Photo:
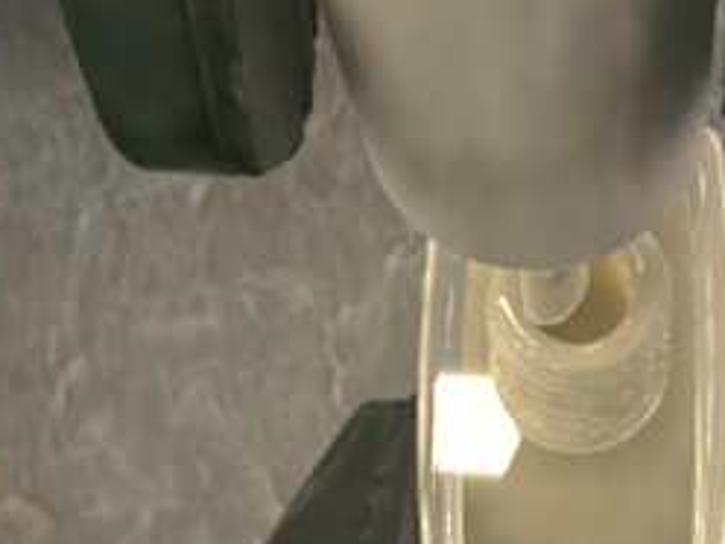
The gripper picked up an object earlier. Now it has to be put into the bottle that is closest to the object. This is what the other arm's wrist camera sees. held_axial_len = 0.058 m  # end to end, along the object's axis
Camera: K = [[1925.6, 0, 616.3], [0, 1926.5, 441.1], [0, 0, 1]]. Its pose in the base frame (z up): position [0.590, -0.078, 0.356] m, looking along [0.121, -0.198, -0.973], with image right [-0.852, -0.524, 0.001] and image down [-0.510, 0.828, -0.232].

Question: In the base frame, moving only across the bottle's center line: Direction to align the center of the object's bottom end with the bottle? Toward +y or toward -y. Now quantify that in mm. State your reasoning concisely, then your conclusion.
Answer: Move to the right ≈ 1.3 mm, along [-0.81, -0.59, 0.00]
Move further from the camera ≈ 1.5 mm, along [0.59, -0.81, 0.00]
y: 1.3 × -0.59 + 1.5 × -0.81 = -2.0 mm
Answer: -y, 2.0 mm

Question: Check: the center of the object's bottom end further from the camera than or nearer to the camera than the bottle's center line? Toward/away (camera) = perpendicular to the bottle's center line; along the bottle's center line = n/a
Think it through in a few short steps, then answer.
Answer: Lower end at (557, 305), bottle at (578, 287)
Gap along the axis ≈ 1.4 mm
Pushed straight in, it lands at (558, 312)
Its miss has a component of 23.6 px nearer to the camera
Scale that way ≈ 16.09 px/mm
Offset = 23.6 / 16.09 = 1.5 mm
Answer: nearer

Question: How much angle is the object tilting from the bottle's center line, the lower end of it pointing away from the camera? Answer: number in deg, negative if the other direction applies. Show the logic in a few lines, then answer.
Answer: If it were straight, the object would be seen about 18° from end-on
It's seen about 19° from end-on
Its tail end leans 19 - 18 = 1° further from the camera, so its lower end points nearer to the camera
Answer: -1

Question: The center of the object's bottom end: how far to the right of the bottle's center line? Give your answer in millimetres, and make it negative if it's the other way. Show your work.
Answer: Lower end at (557, 305), bottle at (578, 287)
Gap along the axis ≈ 1.4 mm
Pushed straight in, it lands at (558, 312)
Its miss has a component of 22.2 px to the left
Scale that way ≈ 16.83 px/mm
Offset = 22.2 / 16.83 = 1.3 mm
Answer: -1.3

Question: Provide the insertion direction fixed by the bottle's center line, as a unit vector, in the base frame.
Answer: [0.00, 0.00, -1.00]

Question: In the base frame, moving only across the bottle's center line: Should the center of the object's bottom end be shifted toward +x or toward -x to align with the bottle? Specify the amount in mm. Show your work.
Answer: Move to the right ≈ 1.3 mm, along [-0.81, -0.59, 0.00]
Move further from the camera ≈ 1.5 mm, along [0.59, -0.81, 0.00]
x: 1.3 × -0.81 + 1.5 × 0.59 = -0.2 mm
Answer: -x, 0.2 mm

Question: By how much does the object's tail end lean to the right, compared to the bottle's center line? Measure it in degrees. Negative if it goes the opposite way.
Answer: 0

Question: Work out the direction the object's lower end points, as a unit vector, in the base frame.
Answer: [-0.02, 0.02, -1.00]

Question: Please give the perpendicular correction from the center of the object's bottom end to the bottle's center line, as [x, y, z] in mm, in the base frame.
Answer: [-0.2, -2.0, 0.0]

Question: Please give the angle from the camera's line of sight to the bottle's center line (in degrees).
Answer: 18°

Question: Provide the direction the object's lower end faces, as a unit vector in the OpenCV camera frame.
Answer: [0.01, 0.26, 0.97]

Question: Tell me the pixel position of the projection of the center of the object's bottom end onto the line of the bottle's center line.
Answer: (577, 280)

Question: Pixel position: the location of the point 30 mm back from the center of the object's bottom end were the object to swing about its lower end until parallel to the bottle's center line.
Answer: (537, 97)
